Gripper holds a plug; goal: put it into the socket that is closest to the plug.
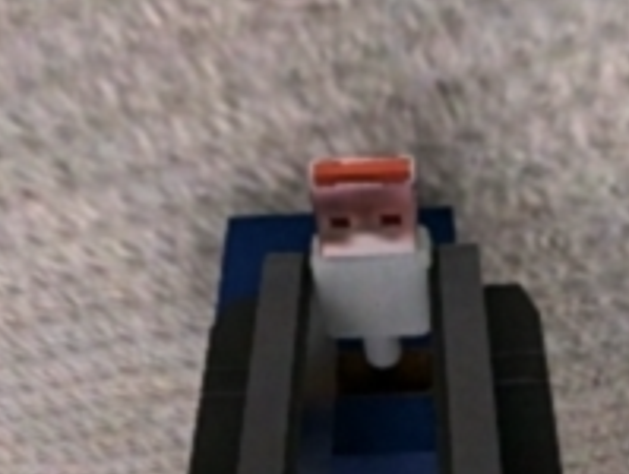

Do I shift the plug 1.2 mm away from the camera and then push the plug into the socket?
Yes. It's already straight, so go ahead.
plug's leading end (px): (383, 354)
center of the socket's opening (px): (382, 372)
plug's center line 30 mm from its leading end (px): (366, 212)
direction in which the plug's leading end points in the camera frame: [0.06, 0.70, 0.71]
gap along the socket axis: 6.6 mm
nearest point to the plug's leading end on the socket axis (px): (379, 347)
